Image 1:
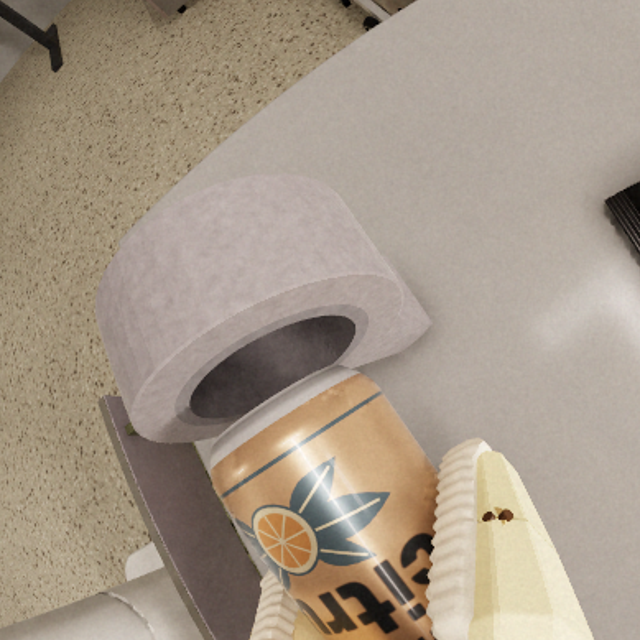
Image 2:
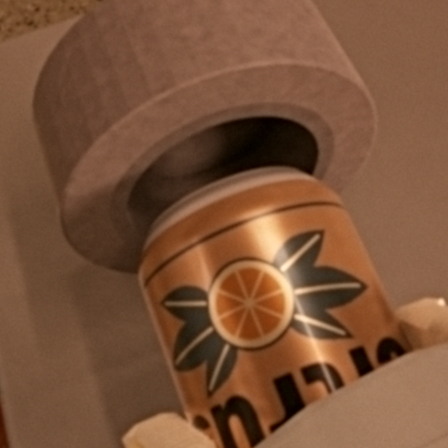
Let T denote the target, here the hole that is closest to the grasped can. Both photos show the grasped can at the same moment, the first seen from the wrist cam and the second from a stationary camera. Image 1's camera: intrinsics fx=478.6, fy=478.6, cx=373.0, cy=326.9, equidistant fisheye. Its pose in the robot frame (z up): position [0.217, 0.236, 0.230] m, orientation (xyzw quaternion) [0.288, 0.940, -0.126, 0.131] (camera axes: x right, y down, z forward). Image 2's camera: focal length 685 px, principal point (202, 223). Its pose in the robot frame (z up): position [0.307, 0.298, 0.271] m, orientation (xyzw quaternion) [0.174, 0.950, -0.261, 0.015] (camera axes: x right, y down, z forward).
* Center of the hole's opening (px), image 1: (275, 371)
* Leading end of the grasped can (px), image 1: (275, 406)
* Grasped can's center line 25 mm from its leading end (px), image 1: (316, 468)
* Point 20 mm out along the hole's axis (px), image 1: (301, 420)
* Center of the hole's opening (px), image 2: (224, 187)
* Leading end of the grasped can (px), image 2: (227, 211)
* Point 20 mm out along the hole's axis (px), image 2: (246, 237)
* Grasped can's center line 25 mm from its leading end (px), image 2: (257, 284)
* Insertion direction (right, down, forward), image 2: [-0.32, -0.80, 0.50]
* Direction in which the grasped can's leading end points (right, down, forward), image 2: [-0.35, -0.87, 0.34]
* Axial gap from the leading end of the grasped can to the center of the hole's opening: 12.6 mm
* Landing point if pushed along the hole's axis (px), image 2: (213, 179)
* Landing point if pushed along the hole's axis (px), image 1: (259, 375)

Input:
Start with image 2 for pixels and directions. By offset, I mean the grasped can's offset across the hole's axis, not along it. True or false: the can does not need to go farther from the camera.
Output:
False

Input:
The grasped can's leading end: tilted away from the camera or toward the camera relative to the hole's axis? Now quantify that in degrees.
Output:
10.3 deg toward

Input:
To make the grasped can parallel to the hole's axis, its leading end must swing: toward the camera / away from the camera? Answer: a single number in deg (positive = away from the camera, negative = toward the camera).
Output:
10.3

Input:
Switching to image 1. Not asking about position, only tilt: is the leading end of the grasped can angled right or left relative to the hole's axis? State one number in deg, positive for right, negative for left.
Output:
-5.0

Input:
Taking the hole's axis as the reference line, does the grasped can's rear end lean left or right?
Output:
Right
